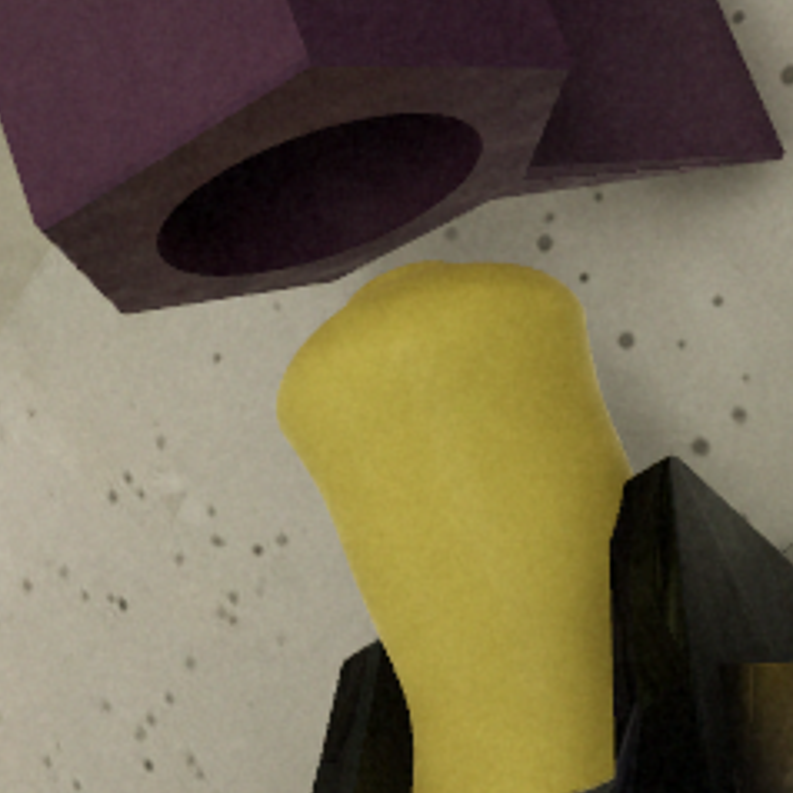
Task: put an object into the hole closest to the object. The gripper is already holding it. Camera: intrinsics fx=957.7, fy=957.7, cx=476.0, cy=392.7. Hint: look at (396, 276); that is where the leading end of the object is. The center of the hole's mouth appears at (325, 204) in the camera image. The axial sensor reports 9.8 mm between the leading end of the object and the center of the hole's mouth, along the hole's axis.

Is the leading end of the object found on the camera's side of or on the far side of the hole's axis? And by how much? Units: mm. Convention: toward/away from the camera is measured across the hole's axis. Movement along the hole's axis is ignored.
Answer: 0.4 mm to the far side

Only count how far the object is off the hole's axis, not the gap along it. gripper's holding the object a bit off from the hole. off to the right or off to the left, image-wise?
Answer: to the right

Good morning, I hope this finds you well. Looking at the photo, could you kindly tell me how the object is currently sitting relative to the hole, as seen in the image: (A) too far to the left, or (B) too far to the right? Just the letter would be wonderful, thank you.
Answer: B
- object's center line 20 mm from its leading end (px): (467, 456)
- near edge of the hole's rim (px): (295, 137)
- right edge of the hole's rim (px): (482, 146)
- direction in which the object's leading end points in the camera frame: [-0.37, -0.92, 0.12]
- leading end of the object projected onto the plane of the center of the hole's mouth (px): (364, 191)
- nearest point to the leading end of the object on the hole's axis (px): (357, 289)
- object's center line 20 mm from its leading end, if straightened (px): (465, 456)
